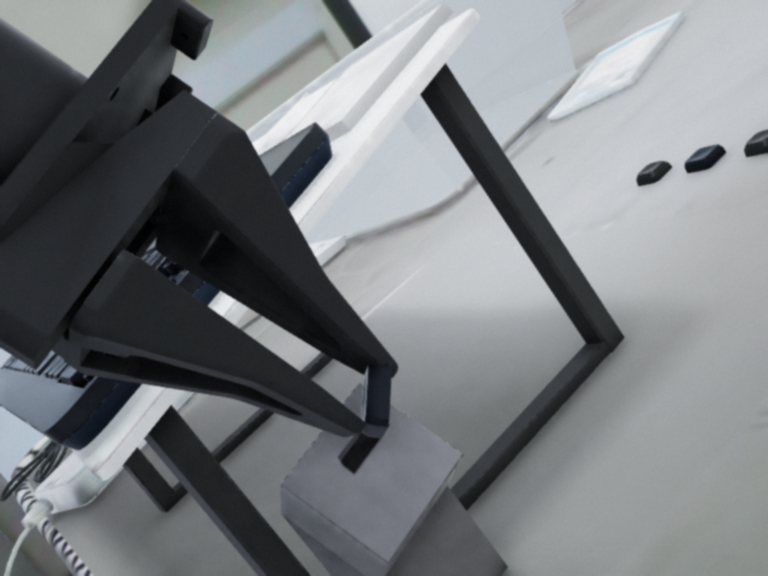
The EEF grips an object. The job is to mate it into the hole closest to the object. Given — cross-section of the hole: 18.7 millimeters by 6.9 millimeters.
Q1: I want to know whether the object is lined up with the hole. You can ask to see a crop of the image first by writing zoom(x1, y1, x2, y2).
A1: zoom(280, 370, 440, 530)
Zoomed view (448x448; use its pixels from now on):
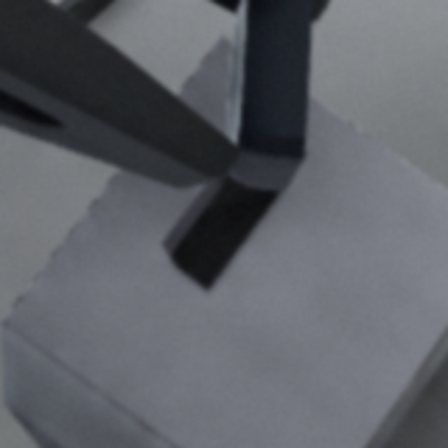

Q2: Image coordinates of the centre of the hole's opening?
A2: (232, 202)

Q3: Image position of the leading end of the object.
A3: (257, 103)

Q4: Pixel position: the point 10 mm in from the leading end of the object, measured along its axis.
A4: (267, 80)

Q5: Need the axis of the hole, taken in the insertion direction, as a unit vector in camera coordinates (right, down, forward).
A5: [-0.08, 0.44, 0.89]

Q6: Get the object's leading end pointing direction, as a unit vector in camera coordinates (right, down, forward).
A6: [-0.11, 0.34, 0.93]

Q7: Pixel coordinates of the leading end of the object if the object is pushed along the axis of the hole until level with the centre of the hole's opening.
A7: (239, 187)

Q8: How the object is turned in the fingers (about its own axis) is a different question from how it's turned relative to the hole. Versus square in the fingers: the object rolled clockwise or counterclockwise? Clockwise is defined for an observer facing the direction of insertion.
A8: counterclockwise

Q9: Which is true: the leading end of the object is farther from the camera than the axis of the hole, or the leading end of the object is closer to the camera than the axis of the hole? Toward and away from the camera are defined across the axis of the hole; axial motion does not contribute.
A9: farther

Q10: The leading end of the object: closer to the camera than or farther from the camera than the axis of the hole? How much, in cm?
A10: 0.18 cm farther

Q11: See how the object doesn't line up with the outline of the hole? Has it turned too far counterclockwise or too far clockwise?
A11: counterclockwise

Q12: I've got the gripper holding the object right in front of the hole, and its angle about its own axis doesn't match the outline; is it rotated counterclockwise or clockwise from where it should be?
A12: It's rotated 32.5° counterclockwise from where it should be.

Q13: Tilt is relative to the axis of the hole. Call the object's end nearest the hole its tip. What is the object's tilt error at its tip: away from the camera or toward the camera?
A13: The tip is off by 5.9° away from the camera.

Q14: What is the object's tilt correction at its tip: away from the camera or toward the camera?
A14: The tip needs 5.9° toward the camera.

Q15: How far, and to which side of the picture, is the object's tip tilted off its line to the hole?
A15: 2.7° to the left

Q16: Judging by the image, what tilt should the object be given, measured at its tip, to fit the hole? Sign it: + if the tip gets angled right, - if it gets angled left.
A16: 2.7°

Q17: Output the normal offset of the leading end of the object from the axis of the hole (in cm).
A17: 0.18
